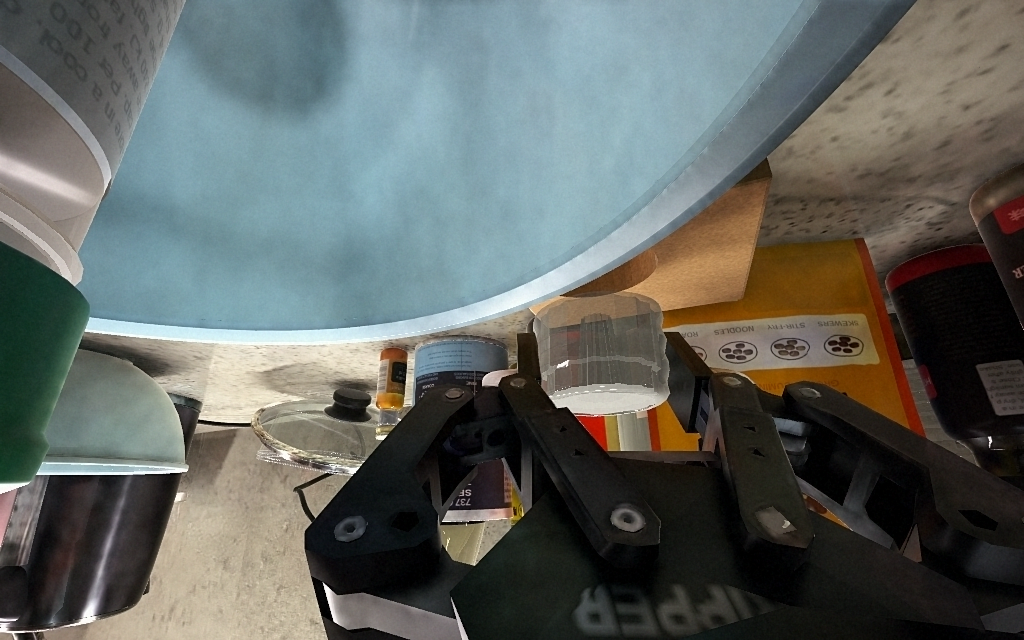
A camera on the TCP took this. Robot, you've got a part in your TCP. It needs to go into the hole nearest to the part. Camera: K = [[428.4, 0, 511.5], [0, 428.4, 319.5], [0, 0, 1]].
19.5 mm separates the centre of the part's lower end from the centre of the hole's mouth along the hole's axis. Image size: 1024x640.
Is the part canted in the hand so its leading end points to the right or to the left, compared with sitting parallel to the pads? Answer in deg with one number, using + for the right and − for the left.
0
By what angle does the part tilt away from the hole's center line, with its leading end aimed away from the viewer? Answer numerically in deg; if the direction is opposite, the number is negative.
2
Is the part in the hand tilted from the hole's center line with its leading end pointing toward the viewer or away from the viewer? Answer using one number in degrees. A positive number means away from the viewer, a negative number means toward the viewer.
2
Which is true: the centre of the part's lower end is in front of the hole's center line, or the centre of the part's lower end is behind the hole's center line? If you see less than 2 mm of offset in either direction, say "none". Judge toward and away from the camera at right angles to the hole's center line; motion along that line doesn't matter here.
behind
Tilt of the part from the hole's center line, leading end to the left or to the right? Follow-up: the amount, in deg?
right, 1°
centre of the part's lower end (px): [596, 318]
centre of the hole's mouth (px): [591, 271]
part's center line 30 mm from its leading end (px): [602, 392]
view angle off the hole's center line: 63°
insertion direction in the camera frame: [-0.02, -0.93, 0.37]
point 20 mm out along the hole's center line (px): [595, 317]
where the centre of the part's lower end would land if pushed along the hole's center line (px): [591, 274]
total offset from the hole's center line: 0.3 cm
